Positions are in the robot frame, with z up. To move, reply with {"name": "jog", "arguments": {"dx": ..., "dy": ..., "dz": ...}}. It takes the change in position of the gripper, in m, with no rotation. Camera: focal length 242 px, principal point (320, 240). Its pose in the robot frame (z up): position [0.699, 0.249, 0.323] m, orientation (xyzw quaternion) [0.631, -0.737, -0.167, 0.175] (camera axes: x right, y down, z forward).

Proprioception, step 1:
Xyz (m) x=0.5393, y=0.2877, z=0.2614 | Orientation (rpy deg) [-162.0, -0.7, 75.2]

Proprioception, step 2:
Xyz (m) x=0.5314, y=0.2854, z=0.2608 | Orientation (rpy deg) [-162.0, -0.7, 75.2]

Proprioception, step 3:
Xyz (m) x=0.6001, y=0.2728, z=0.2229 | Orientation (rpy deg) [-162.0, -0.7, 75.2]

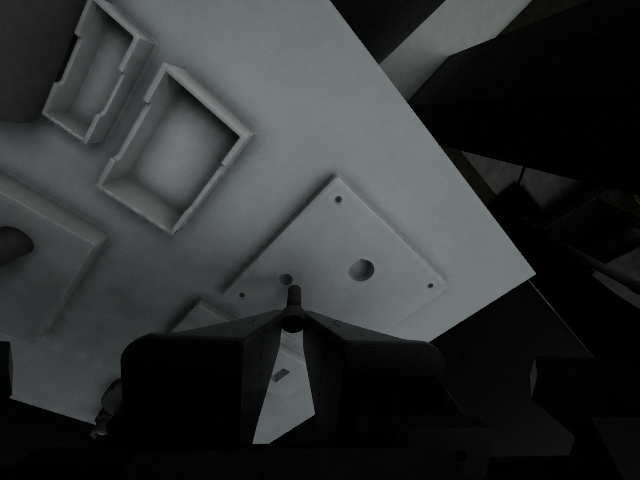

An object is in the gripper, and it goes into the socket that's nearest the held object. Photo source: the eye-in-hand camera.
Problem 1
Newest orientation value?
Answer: [-162.0, -0.7, 75.2]
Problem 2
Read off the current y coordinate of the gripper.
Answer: 0.2728 m
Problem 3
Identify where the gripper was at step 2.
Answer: x=0.5314, y=0.2854, z=0.2608
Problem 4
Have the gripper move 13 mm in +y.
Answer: {"name": "jog", "arguments": {"dx": 0.0000, "dy": 0.0130, "dz": 0.0000}}
